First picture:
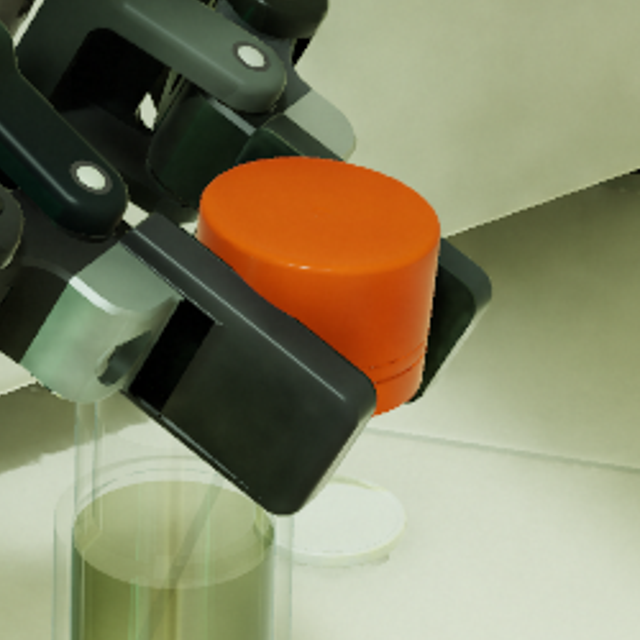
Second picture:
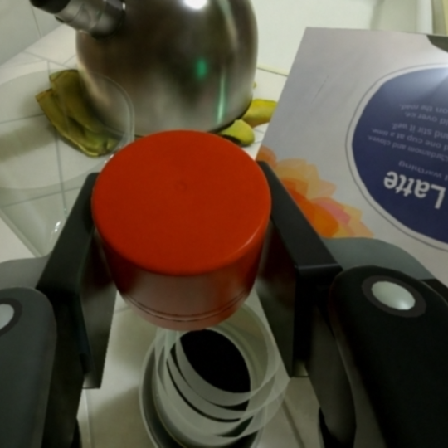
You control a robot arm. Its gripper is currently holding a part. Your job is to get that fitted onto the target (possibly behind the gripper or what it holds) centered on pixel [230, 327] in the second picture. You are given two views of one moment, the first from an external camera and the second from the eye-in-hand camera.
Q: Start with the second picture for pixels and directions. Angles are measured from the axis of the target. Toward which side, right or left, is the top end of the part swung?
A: left

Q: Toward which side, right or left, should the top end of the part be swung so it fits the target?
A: right

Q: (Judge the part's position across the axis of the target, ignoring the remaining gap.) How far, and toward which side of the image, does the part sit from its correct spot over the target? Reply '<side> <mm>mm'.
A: left 12.9mm

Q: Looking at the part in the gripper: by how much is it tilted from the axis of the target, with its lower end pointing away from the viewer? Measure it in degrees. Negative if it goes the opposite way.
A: -3

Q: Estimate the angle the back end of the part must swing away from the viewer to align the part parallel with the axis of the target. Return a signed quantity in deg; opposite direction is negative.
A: -3

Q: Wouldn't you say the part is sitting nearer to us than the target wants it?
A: No

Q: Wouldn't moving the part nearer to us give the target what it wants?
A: Yes

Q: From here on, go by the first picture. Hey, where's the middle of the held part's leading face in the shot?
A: (301, 363)

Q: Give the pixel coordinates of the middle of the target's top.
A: (175, 406)

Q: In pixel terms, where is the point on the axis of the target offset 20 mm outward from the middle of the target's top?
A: (178, 272)

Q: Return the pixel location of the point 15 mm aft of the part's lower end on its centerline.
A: (314, 262)

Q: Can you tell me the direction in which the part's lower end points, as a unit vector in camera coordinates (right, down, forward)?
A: [-0.13, 0.89, 0.44]

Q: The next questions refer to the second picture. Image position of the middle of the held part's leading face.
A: (182, 251)

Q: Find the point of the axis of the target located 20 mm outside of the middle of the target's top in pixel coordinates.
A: (246, 292)

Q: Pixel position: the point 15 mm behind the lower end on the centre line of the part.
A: (180, 211)

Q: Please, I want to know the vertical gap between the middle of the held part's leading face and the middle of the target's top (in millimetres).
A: 6.0

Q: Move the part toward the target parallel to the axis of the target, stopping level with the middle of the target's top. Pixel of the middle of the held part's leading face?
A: (181, 263)

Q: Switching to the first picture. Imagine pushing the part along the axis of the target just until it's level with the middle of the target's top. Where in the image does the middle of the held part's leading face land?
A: (299, 402)

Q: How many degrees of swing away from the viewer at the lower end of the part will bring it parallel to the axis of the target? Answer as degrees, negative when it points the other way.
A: 1

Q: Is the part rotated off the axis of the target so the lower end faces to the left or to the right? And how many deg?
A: 5° left

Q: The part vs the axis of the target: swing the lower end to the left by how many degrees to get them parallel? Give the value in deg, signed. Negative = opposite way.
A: -5
